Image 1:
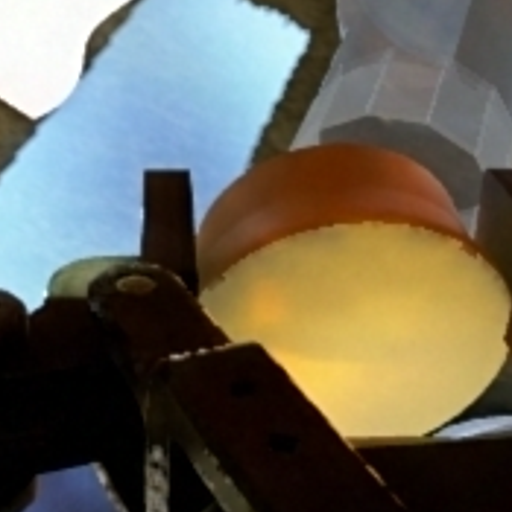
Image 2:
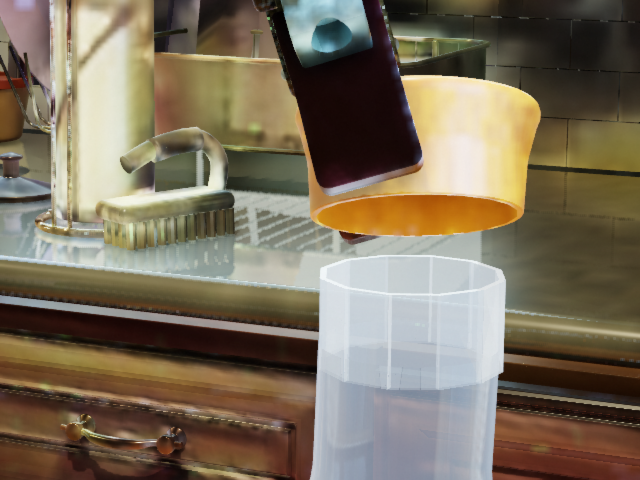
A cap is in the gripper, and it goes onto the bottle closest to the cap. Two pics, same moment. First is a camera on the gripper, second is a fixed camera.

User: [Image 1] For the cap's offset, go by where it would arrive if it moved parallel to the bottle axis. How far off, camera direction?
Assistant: 2.6 mm too far from the camera.
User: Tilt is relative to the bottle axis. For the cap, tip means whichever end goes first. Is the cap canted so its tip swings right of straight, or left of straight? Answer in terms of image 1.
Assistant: Left
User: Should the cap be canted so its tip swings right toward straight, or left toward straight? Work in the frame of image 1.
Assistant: Right
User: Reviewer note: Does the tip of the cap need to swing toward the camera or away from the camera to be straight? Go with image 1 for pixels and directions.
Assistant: The tip needs to swing 7° toward the camera.
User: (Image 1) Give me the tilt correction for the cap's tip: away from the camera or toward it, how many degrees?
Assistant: Toward the camera, 7°
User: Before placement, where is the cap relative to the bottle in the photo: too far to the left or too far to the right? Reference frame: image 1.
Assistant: It's too far to the left.
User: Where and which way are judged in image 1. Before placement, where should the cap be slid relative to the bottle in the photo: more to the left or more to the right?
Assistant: It should be slid more to the right.
